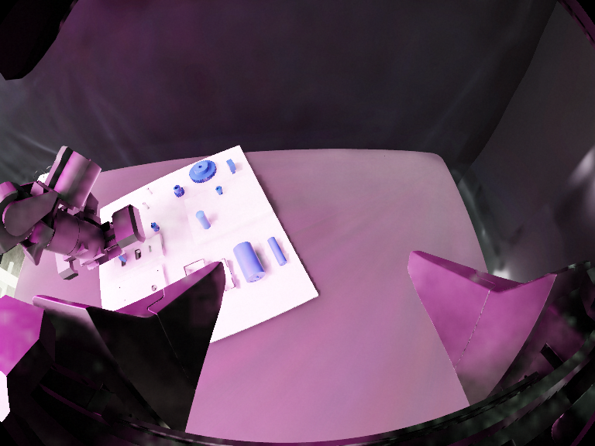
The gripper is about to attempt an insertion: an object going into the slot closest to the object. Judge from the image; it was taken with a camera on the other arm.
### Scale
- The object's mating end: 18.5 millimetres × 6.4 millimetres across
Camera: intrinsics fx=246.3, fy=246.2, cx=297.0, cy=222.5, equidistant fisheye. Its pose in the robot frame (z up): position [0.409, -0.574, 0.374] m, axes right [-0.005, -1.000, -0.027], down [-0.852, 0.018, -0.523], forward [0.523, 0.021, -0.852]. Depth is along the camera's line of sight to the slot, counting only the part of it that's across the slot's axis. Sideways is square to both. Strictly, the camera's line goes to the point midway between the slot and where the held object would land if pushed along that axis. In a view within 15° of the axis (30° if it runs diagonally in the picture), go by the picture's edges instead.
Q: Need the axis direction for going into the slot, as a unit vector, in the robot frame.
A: [0.00, 0.00, -1.00]

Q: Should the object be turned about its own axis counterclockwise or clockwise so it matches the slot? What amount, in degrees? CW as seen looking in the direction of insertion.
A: Unclear from this view: somewhere between 31° clockwise and 5° counterclockwise. I'd look again from closer, or from another side.

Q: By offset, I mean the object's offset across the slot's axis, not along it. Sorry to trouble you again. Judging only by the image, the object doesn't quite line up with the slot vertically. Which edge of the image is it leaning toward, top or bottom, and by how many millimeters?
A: Top, 7.4 mm

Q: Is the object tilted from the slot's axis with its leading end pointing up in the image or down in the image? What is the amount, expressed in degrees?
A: Unclear from this view: probably between 24° up and 12° down. I'd look again from closer, or from another side.

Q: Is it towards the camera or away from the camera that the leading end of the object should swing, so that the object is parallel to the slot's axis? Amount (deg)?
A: Hard to tell from this view: somewhere between 29° towards and 7° away. I'd look again from closer, or from another side.

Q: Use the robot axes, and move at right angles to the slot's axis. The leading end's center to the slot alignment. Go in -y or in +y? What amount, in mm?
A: Can't tell exactly from this view: probably between 3.0 mm -y and 9.0 mm +y. I'd look again from closer, or from another side.

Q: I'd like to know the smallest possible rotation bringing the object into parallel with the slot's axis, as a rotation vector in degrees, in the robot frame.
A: [1, -1, 0]

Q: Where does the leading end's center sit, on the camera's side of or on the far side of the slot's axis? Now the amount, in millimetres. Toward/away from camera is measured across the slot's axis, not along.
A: Can't tell exactly from this view: probably between 7.0 mm to the camera's side and 6.0 mm to the far side. I'd look again from closer, or from another side.

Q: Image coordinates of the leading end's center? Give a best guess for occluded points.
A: (125, 257)

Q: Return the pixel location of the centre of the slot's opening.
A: (123, 261)

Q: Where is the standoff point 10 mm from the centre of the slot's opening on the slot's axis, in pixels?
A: (120, 258)

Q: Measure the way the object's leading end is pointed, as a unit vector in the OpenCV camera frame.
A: [0.04, 0.54, 0.84]

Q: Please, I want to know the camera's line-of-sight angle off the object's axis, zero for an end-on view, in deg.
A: 47°

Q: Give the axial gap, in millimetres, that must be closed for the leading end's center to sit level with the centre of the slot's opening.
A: Can't tell exactly from this far: roughly 0 to 22 mm. A closer look would settle it.

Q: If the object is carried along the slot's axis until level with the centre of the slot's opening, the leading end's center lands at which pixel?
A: (125, 258)
